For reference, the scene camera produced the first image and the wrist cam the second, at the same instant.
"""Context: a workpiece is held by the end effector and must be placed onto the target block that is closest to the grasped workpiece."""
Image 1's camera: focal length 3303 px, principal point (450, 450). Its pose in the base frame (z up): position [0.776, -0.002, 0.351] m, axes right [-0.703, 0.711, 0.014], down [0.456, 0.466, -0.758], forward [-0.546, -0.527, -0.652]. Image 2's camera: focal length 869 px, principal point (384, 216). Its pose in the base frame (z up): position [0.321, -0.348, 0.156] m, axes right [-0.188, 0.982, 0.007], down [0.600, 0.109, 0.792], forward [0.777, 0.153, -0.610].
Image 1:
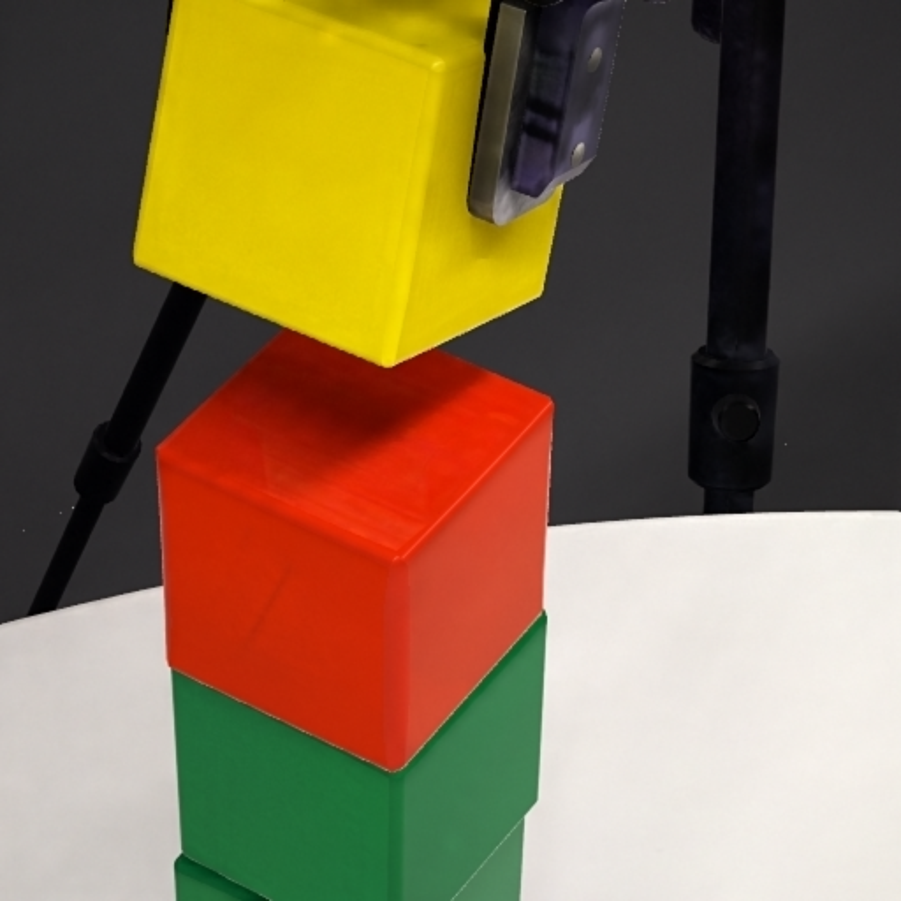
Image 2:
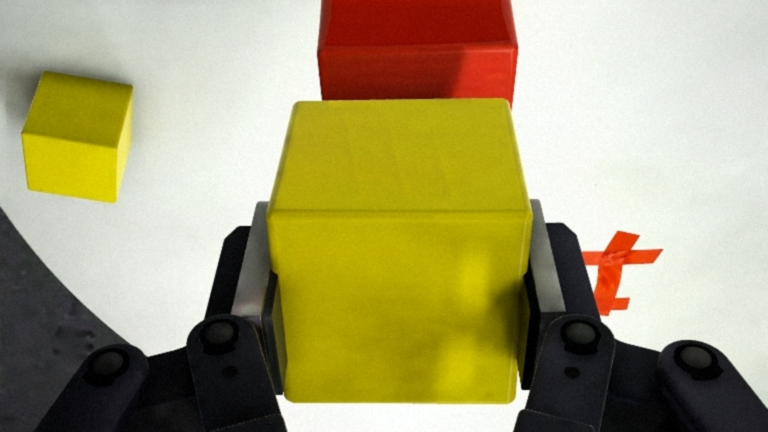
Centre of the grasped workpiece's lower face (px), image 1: (339, 281)
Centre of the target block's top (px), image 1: (356, 420)
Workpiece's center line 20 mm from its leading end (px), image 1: (360, 167)
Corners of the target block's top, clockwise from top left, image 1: (148, 446), (315, 294), (559, 394), (401, 558)
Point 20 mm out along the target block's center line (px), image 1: (355, 326)
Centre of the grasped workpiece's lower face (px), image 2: (400, 189)
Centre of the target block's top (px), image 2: (416, 119)
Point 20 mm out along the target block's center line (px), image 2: (419, 177)
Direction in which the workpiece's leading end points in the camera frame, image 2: [0.01, -0.55, 0.83]
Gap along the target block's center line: 25.7 mm
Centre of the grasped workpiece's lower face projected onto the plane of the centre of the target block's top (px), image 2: (399, 113)
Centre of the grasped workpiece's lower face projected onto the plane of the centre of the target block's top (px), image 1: (340, 402)
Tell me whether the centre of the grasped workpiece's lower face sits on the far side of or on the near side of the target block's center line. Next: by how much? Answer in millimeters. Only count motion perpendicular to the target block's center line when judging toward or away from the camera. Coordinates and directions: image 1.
4.6 mm to the far side
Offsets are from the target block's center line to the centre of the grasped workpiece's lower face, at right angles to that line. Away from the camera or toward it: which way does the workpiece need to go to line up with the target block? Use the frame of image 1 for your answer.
toward
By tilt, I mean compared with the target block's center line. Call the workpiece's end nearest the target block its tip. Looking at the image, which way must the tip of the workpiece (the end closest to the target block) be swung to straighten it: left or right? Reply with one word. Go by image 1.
right
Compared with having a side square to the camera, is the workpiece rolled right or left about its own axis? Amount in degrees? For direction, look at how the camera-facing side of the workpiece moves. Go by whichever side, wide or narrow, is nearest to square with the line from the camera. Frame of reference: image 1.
29 degrees left
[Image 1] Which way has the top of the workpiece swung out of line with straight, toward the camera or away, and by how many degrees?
Away from the camera, 16°
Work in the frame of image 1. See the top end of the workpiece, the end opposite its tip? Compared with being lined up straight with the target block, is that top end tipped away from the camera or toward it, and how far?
Away from the camera, 16 degrees.
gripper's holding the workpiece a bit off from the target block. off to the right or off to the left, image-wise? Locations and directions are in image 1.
to the left
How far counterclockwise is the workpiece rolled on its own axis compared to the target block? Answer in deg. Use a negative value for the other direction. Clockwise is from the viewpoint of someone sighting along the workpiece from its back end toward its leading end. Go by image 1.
0
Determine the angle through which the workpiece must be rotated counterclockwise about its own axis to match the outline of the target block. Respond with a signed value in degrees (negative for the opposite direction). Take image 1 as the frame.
0
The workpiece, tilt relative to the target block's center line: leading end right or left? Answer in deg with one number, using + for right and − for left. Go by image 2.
0
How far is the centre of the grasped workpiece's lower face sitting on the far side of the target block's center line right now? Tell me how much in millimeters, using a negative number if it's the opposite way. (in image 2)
-2.5
